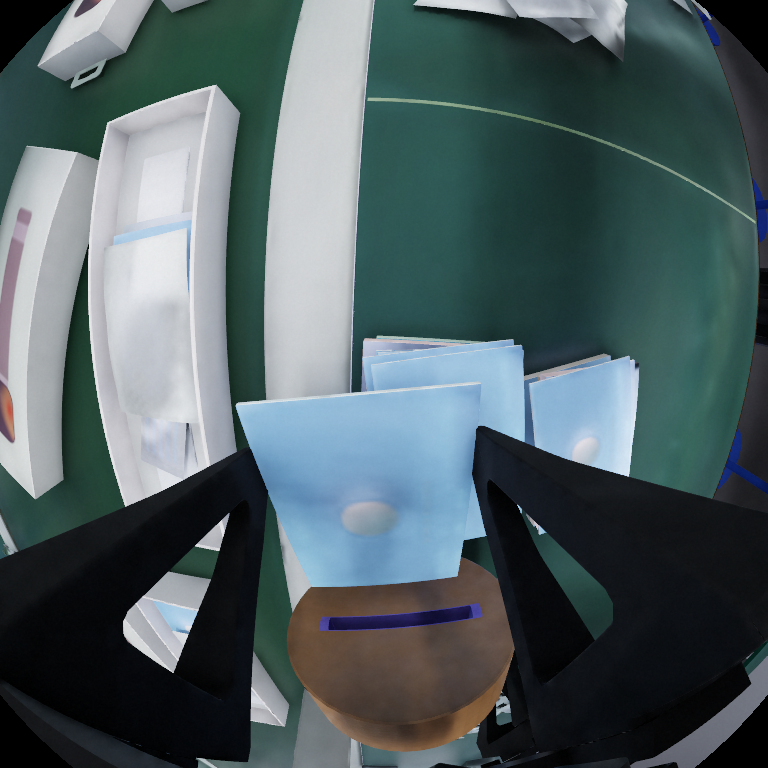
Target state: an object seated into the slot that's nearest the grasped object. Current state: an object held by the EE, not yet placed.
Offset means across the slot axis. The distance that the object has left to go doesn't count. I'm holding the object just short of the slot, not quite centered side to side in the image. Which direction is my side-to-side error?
Leftward.

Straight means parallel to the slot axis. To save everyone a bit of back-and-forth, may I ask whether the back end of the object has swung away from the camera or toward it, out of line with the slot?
Toward

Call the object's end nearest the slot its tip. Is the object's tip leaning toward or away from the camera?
It's leaning away from the camera.
